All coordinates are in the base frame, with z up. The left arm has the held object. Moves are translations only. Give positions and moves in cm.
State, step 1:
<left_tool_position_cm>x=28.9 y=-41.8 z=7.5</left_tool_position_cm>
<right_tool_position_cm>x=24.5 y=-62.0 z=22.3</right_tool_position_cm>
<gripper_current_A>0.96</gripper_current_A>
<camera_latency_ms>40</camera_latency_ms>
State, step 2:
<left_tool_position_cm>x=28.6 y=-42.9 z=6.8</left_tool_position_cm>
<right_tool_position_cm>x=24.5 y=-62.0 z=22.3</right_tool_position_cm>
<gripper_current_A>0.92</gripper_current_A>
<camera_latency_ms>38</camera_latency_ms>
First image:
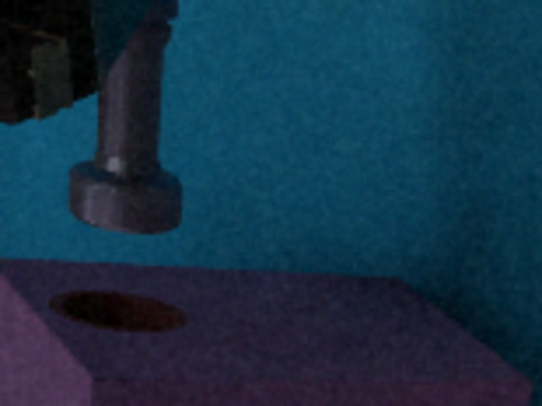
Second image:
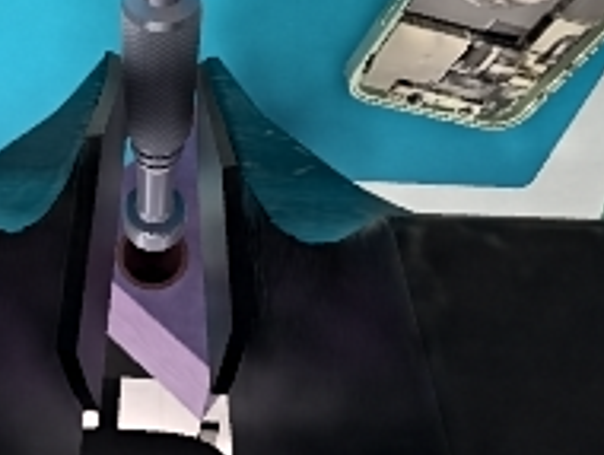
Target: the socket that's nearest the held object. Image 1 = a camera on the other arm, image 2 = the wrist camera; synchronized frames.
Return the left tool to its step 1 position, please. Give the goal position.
x=28.9 y=-41.8 z=7.5
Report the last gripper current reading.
0.92 A
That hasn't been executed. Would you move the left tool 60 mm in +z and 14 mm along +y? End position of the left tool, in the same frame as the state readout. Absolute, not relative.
x=28.6 y=-41.5 z=12.8
